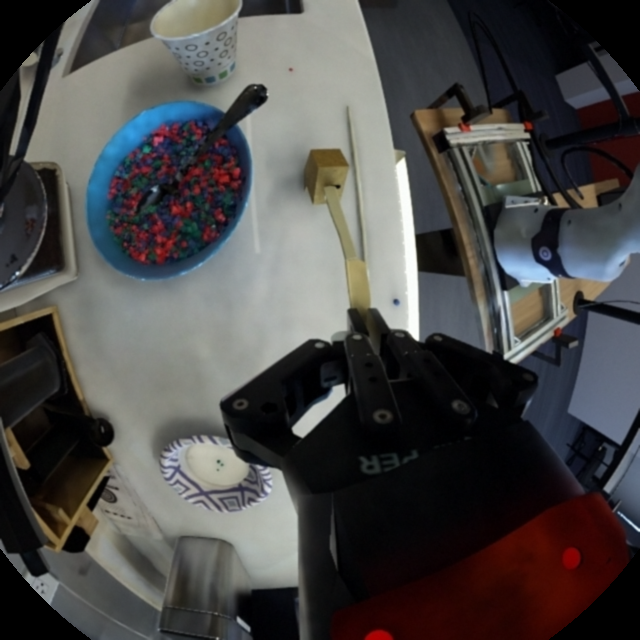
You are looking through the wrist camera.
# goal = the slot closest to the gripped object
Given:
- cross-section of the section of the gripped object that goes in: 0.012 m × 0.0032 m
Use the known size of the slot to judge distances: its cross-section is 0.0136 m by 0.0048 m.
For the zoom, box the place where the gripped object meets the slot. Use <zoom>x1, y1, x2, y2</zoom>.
<zoom>260, 150, 360, 250</zoom>
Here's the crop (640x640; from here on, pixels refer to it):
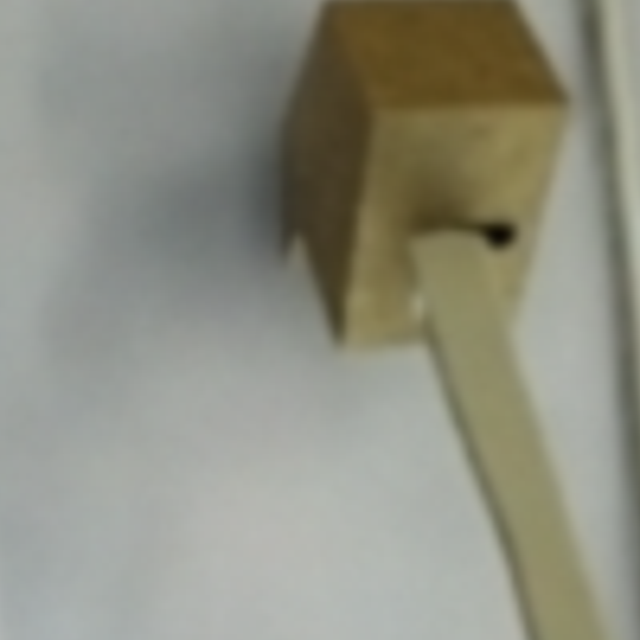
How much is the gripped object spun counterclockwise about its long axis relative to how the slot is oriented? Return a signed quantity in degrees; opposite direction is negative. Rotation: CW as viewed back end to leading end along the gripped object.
6
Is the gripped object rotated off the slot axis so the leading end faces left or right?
right
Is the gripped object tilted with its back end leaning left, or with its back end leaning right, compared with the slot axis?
left
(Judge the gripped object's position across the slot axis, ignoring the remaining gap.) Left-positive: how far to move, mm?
-3.2 mm
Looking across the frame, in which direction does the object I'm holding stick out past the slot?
To the left.
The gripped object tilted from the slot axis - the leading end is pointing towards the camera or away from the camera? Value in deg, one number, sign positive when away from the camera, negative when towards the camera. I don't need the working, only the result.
5
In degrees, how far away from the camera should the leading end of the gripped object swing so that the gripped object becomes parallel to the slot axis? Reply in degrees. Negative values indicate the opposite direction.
-5
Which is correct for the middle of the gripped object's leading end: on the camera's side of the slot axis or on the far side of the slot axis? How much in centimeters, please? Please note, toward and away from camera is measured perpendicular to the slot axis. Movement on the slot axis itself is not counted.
camera's side, 0.48 cm
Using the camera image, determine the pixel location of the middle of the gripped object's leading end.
(440, 234)
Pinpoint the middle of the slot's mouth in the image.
(467, 237)
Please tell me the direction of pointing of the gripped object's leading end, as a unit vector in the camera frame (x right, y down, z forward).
[-0.13, -0.92, 0.37]
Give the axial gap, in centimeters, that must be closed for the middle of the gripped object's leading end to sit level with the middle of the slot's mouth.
0.21 cm
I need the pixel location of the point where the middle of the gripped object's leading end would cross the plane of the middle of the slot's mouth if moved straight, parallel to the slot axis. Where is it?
(436, 224)
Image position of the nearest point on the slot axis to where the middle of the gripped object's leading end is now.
(471, 247)
